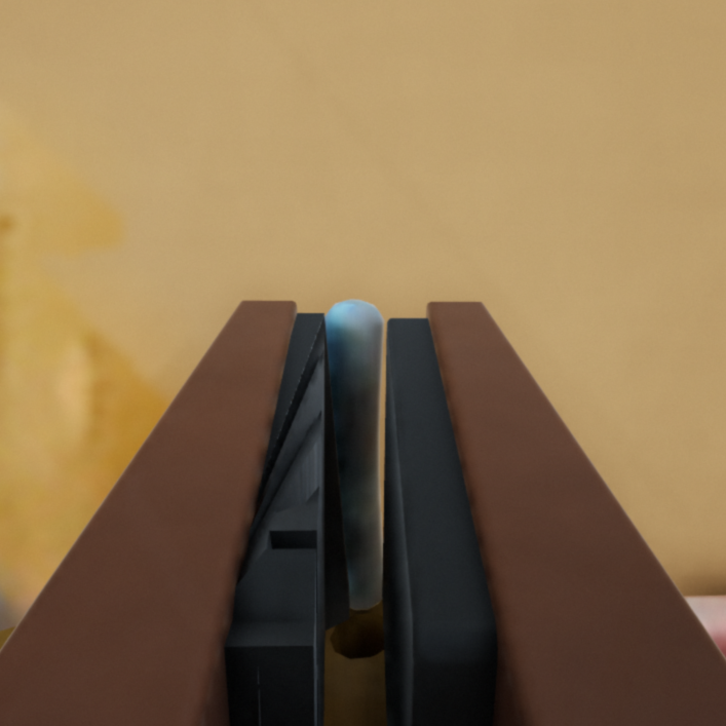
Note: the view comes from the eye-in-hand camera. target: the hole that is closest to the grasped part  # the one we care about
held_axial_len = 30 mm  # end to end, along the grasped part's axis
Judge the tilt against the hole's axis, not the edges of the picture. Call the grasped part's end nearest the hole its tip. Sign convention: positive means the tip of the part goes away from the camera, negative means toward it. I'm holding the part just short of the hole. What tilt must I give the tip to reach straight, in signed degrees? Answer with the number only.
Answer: -2

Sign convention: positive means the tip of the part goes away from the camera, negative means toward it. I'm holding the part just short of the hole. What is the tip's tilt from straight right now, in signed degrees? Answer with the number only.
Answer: 2

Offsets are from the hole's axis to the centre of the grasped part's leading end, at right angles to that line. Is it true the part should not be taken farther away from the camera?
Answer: Yes

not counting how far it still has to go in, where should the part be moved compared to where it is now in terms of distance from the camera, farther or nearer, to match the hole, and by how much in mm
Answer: nearer, 2.8 mm

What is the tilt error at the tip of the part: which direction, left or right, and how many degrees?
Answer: Left, 6°
